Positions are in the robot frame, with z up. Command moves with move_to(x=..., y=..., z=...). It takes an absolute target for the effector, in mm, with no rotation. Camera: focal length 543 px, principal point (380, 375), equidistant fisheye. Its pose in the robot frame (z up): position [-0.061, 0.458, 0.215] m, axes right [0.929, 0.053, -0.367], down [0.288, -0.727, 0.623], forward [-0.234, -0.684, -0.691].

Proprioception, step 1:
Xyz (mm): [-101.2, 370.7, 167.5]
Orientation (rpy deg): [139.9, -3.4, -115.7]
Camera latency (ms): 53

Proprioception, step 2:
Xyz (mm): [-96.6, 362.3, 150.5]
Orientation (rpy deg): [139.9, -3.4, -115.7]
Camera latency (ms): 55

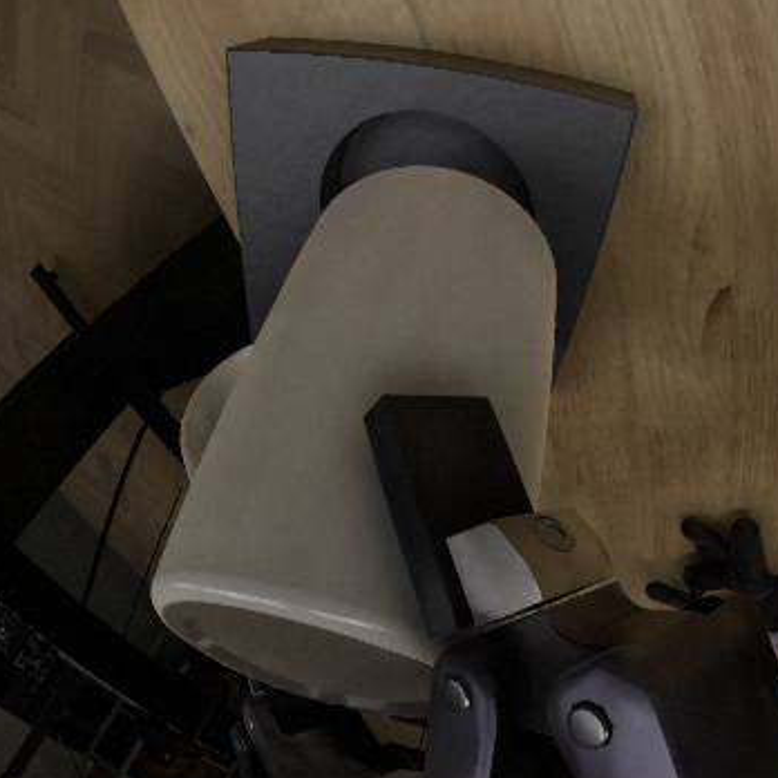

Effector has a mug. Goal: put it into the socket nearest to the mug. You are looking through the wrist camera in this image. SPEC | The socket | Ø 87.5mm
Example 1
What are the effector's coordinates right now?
[-96.6, 362.3, 150.5]

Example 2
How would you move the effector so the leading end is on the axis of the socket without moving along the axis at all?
move_to(x=-110.4, y=367.5, z=150.5)

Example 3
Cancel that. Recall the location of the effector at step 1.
[-101.2, 370.7, 167.5]

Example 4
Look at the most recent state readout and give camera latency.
55 ms
